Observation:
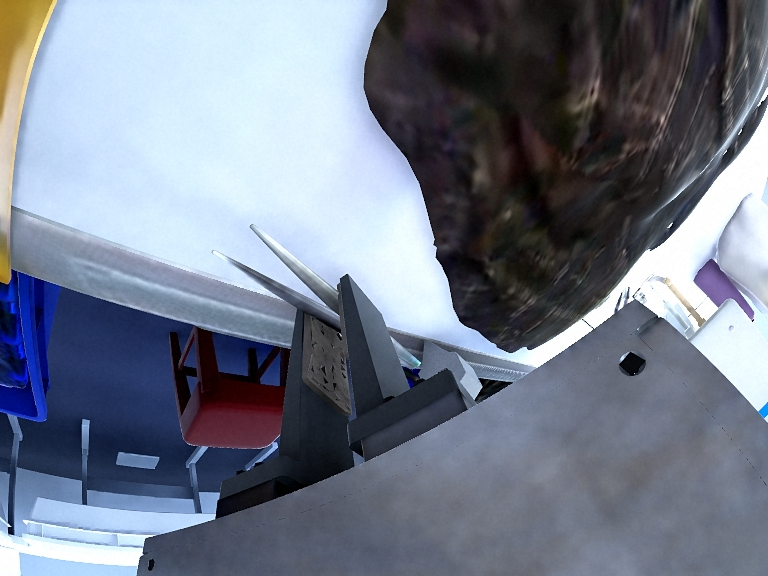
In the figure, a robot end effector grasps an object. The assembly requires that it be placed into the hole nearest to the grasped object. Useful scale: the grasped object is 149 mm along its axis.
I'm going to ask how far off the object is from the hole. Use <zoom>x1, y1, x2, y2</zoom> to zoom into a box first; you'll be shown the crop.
<zoom>380, 320, 480, 420</zoom>
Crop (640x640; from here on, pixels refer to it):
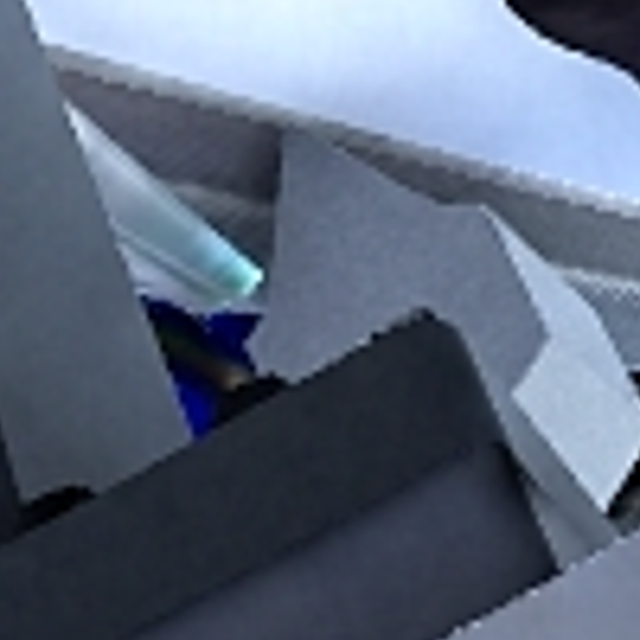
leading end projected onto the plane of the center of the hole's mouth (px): [324, 357]
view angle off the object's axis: 26 degrees
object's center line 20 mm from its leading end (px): [147, 241]
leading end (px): [230, 296]
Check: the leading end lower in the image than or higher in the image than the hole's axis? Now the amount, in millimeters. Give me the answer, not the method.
lower, 1 mm
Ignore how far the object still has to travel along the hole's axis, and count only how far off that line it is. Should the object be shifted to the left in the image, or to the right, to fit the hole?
It should be shifted to the right.
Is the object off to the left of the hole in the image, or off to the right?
It's off to the left.
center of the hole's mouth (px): [392, 340]
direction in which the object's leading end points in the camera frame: [0.45, 0.43, 0.79]
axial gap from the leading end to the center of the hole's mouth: 24 mm
